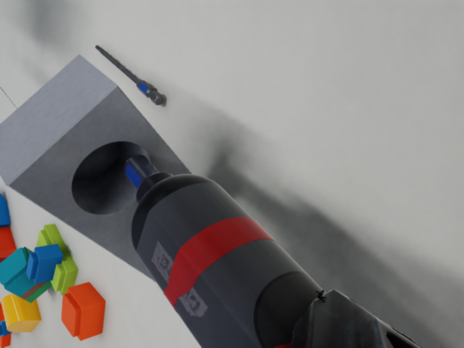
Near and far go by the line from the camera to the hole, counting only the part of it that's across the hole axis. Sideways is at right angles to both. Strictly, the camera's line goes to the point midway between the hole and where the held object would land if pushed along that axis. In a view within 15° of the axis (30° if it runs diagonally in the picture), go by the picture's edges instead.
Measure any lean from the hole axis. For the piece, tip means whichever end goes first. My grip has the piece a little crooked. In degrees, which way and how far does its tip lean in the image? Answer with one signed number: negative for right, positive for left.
-3°
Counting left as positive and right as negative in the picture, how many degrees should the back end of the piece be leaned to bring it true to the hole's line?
-3°
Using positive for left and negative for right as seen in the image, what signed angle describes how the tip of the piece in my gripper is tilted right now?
-3°
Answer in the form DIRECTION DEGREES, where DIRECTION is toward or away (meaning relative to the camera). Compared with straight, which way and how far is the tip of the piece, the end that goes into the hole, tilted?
toward 4
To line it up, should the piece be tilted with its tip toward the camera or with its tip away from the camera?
Tilt it 4° with its tip away from the camera.
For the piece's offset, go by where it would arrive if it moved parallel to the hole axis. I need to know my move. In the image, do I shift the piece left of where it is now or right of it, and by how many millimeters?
Left of it, 9.6 mm
